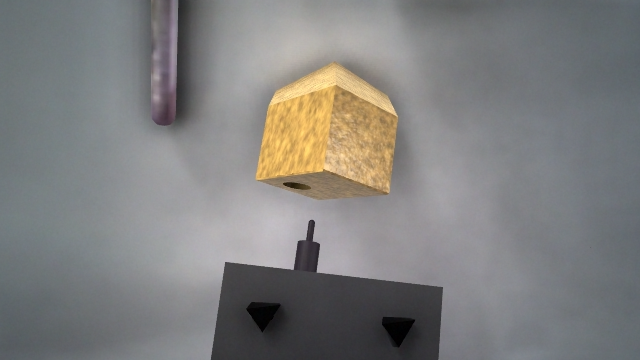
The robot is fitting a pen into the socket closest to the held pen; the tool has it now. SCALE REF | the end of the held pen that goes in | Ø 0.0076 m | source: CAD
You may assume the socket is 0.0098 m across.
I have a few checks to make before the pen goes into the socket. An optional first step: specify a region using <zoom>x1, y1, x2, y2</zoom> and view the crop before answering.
<zoom>250, 170, 380, 300</zoom>
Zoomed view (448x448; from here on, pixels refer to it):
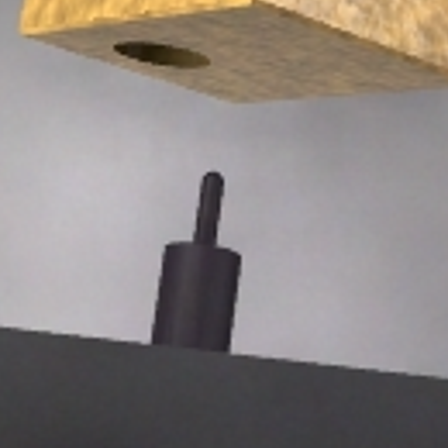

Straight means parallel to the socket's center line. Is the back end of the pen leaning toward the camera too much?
Yes
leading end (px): x=214, y=171
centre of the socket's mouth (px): x=162, y=55
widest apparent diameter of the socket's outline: 98 px
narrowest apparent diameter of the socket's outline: 21 px
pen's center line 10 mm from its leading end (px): x=200, y=270
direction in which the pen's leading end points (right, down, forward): [0.13, -0.93, 0.35]
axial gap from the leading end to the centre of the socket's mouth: 10.7 mm
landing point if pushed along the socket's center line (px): x=230, y=66
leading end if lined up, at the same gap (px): x=145, y=160
